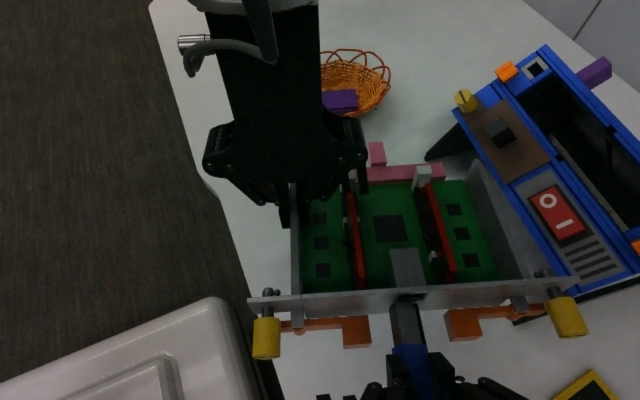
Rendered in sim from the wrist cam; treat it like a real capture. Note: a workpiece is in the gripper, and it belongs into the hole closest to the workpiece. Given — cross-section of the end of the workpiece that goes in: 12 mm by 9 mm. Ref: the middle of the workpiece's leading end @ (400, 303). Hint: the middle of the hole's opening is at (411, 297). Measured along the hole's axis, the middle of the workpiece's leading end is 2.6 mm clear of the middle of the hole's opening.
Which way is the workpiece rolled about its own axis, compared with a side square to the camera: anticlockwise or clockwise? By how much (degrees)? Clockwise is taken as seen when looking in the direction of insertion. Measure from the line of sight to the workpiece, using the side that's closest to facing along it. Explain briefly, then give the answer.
Across its leading end, its midline runs from (392, 302) to (409, 304)
Square to the camera, that would run from (391, 304) to (410, 302)
So it's rolled about 33° clockwise
So: clockwise, 33°
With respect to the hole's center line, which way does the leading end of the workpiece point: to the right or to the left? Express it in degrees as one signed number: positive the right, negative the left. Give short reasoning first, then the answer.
Leading end at (400, 303)
30 mm back along its center line: (410, 360)
If it were straight, that would be at (411, 360)
The difference has a component of 0.7 px to the left
At about 1.96 px/mm, that's 0.7 / 1.96 = 0.4 mm
Its tail end leans asin(0.4 / 30) = 1° that way, so its leading end points to the right
So: 1
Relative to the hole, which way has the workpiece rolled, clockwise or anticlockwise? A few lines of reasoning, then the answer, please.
Across its leading end, its midline runs from (392, 302) to (409, 304)
Matched to the hole, that would run from (391, 304) to (410, 303)
So it's rolled about 21° clockwise
So: clockwise
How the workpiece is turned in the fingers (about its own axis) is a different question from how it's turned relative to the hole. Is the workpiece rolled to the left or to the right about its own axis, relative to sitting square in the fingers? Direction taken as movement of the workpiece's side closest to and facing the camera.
right
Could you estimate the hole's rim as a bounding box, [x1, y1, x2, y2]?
[398, 293, 424, 301]
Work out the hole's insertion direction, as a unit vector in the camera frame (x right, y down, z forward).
[-0.05, -0.82, 0.57]
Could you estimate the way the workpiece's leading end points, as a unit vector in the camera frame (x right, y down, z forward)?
[-0.04, -0.82, 0.58]
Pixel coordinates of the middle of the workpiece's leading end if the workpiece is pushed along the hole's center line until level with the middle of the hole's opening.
(399, 299)
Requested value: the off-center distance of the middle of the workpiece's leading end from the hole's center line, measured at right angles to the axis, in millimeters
6.3 mm
